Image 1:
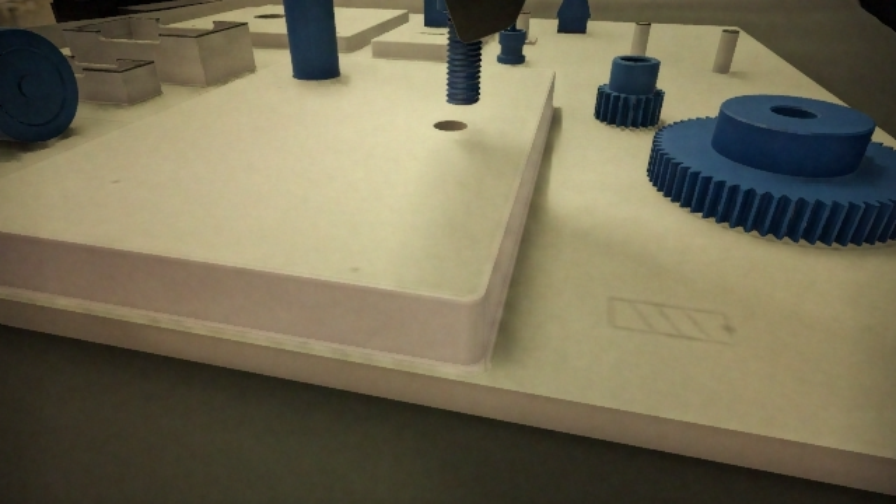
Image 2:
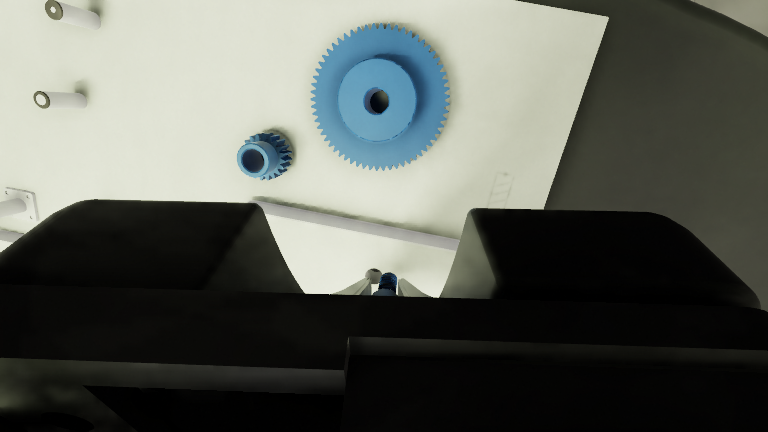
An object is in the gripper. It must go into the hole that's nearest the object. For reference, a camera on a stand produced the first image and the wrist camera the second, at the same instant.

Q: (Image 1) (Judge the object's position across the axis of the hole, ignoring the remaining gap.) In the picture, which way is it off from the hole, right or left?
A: right
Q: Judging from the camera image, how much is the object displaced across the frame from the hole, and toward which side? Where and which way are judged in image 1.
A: 3 mm toward the right
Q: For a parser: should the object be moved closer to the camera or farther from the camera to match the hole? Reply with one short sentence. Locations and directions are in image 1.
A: It should be moved farther from the camera.
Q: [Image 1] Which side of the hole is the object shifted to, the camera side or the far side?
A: The camera side, 8 mm.
